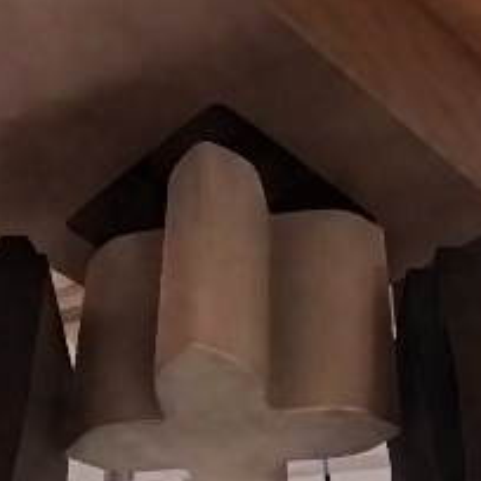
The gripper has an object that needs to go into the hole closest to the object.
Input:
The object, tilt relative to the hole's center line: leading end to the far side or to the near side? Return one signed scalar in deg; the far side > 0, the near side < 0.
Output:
-1

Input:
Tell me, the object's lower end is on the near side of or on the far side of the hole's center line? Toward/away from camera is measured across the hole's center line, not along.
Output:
Far side

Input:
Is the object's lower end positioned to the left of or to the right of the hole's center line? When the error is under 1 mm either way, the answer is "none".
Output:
Right

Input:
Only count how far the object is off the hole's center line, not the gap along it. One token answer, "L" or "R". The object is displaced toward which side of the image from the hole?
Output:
R

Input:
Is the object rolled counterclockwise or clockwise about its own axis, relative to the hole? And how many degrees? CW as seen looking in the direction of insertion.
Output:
9° counterclockwise

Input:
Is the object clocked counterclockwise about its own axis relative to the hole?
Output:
Yes

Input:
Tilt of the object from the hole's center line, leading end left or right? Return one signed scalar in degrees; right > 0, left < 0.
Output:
-1

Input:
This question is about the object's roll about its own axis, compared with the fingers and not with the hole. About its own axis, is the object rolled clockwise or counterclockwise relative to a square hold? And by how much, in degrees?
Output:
35° clockwise

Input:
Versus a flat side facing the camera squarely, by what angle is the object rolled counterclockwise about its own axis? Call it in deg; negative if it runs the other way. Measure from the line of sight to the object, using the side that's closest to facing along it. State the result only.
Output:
-34

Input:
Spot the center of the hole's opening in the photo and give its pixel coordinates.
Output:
(218, 224)

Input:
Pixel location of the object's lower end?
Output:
(230, 248)

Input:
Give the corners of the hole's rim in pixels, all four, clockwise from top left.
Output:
(59, 225), (217, 97), (383, 223), (219, 320)

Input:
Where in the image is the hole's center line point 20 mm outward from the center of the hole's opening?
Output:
(210, 373)

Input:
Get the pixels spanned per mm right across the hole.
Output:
9.0

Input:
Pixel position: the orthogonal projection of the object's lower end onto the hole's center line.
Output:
(217, 238)

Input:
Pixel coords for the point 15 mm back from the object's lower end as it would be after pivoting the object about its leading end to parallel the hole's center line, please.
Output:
(225, 359)

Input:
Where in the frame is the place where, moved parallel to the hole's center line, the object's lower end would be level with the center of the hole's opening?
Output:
(231, 233)
